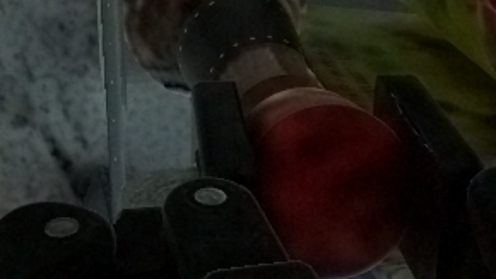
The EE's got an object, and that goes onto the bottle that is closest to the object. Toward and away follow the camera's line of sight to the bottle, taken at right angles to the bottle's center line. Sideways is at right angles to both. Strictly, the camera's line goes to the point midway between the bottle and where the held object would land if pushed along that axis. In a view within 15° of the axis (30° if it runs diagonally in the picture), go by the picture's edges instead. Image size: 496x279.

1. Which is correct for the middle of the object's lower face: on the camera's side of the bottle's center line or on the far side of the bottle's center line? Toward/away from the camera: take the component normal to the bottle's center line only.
camera's side
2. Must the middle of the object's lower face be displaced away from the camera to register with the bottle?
yes
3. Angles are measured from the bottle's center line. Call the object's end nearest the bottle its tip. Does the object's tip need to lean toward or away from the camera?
It needs to lean toward the camera.
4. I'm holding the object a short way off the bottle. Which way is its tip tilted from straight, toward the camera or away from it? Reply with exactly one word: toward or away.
away
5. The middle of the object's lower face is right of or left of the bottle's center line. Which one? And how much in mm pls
0.1 mm left
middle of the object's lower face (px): [304, 165]
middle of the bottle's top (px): [283, 128]
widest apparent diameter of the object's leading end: 157 px
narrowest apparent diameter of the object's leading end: 153 px
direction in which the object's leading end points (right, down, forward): [-0.06, -0.04, 1.00]
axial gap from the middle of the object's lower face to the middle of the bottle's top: 25.0 mm
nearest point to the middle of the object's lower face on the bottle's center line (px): [318, 187]
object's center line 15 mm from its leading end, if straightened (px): [329, 208]
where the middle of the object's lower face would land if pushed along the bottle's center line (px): [271, 108]
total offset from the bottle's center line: 4.8 mm
